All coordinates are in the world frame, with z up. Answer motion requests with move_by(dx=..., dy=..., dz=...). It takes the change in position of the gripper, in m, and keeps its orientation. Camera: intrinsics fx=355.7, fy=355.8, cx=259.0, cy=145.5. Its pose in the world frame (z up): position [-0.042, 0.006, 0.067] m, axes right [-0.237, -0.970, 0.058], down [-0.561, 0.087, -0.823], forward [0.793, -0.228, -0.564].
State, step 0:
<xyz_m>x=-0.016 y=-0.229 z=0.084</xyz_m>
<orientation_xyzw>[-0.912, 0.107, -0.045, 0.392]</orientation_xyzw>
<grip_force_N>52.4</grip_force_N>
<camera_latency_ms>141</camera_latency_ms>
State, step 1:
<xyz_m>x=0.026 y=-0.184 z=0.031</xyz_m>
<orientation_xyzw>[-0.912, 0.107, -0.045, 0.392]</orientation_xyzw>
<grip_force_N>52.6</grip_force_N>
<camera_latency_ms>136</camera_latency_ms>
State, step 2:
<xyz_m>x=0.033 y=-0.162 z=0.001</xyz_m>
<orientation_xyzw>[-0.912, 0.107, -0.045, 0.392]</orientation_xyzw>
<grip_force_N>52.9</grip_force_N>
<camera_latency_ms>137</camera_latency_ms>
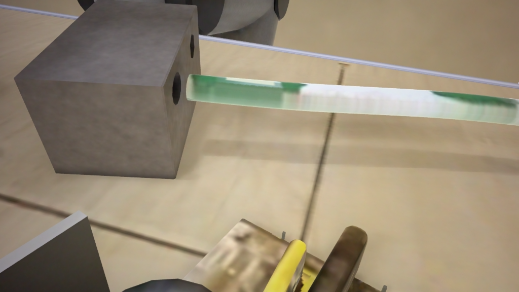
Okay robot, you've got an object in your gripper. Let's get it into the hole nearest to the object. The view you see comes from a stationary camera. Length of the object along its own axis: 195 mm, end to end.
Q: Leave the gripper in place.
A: move_by(dx=0.000, dy=0.000, dz=0.000)
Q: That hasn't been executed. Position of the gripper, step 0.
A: x=-0.016 y=-0.229 z=0.084
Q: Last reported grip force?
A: 52.9 N
